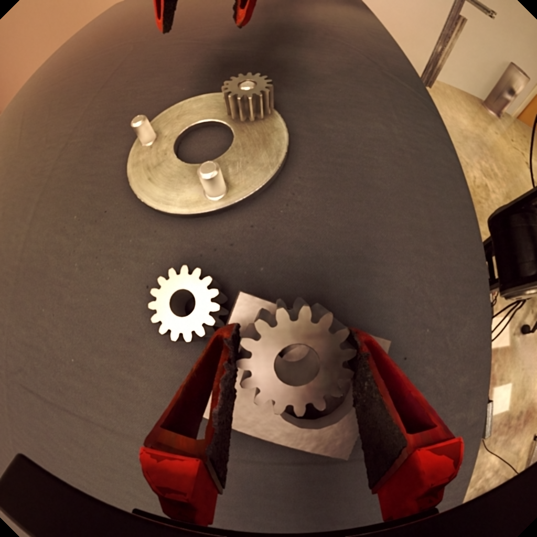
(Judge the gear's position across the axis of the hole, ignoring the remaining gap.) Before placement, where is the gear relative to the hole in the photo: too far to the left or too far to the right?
It's too far to the left.
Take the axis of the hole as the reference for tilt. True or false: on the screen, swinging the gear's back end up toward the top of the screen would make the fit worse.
False
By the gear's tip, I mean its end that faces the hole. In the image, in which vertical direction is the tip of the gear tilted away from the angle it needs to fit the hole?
Up
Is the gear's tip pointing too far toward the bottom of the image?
No
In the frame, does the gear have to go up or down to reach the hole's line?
It has to go down in the frame.
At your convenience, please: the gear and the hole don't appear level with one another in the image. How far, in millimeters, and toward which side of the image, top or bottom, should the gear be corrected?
Toward the bottom, 20.9 mm
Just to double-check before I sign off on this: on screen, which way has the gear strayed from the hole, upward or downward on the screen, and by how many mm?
Upward, 20.9 mm
